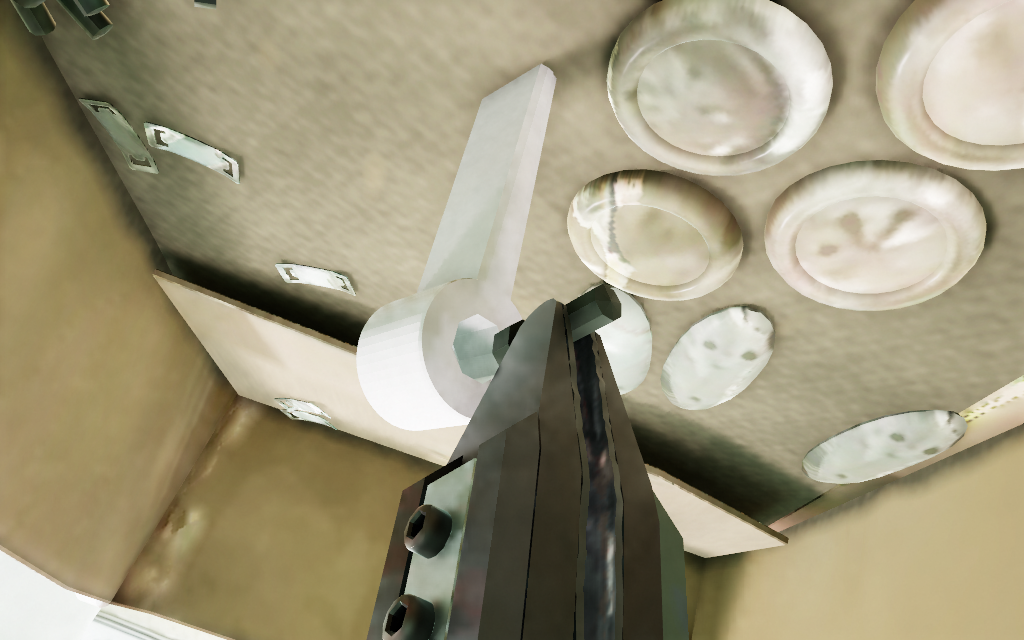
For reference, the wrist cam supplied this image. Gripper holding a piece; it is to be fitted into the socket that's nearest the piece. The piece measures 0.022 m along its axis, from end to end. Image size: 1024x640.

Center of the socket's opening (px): (480, 348)
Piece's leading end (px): (513, 354)
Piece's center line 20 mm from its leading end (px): (601, 306)
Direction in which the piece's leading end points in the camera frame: [-0.65, 0.38, 0.66]
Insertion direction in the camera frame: [-0.68, 0.18, 0.71]
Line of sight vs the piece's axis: 47°
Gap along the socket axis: 7 mm
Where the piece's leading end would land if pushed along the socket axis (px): (485, 360)

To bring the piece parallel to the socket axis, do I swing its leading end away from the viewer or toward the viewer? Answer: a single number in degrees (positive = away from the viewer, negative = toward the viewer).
2

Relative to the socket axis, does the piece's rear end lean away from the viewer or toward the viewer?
Away

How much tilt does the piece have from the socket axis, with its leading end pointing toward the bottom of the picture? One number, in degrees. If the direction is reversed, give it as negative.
12

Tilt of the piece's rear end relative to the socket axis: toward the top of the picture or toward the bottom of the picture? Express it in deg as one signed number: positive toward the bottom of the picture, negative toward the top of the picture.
-12

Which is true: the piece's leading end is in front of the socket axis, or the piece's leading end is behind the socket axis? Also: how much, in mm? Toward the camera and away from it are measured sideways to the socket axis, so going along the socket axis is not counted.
Behind, 1 mm
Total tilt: 12°
